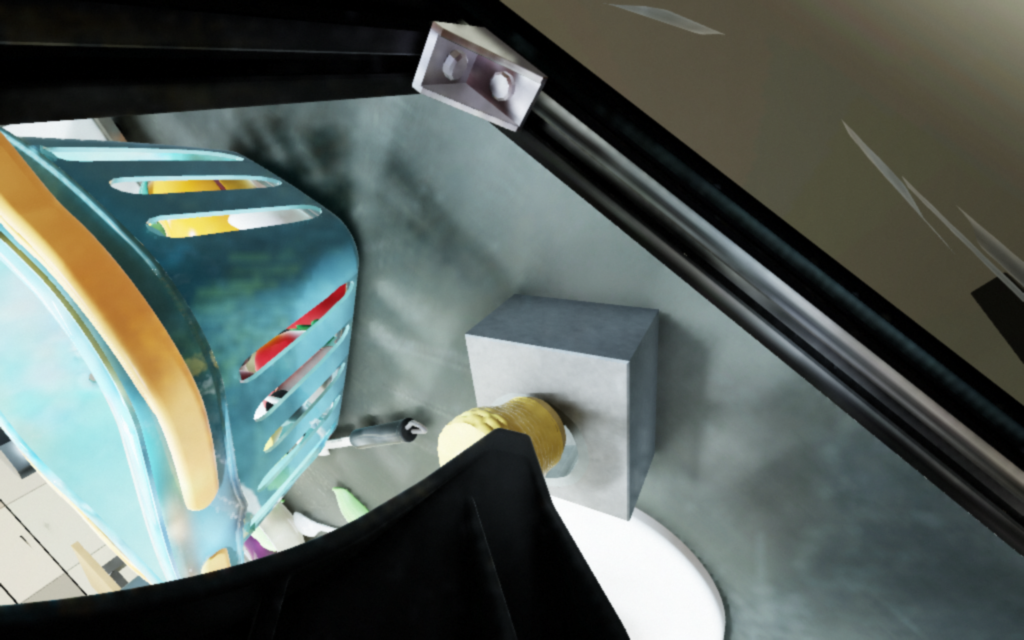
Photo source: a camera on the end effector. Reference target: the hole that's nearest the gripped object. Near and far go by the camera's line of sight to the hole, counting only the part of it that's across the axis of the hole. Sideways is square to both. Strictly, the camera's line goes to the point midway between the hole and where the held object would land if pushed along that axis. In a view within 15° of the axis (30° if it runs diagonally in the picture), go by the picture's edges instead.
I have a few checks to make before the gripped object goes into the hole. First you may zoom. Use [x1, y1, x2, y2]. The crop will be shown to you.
[480, 290, 690, 500]
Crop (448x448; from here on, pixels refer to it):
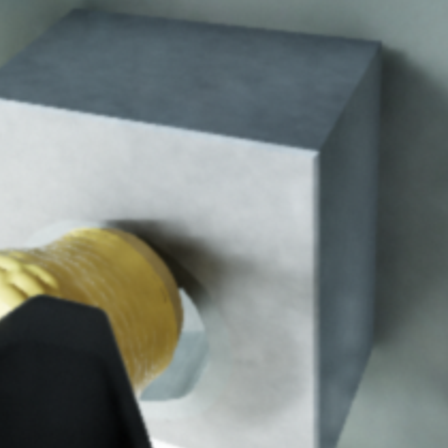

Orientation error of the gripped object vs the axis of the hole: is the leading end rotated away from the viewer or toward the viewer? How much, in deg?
Away, 1°

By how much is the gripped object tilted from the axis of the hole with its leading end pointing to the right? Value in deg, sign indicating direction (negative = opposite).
+13

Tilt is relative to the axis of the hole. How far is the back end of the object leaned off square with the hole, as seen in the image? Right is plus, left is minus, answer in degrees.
-13°

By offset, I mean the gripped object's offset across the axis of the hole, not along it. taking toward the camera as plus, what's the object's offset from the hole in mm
+13 mm

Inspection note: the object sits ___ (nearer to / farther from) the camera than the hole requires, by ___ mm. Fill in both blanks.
Nearer to, 13 mm
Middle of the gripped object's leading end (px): (126, 291)
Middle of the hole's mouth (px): (117, 323)
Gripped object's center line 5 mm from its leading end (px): (109, 304)
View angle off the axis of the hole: 49°
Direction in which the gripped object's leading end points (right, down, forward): [0.64, -0.28, 0.71]
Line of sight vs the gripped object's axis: 48°
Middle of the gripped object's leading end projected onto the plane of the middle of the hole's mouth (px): (136, 278)
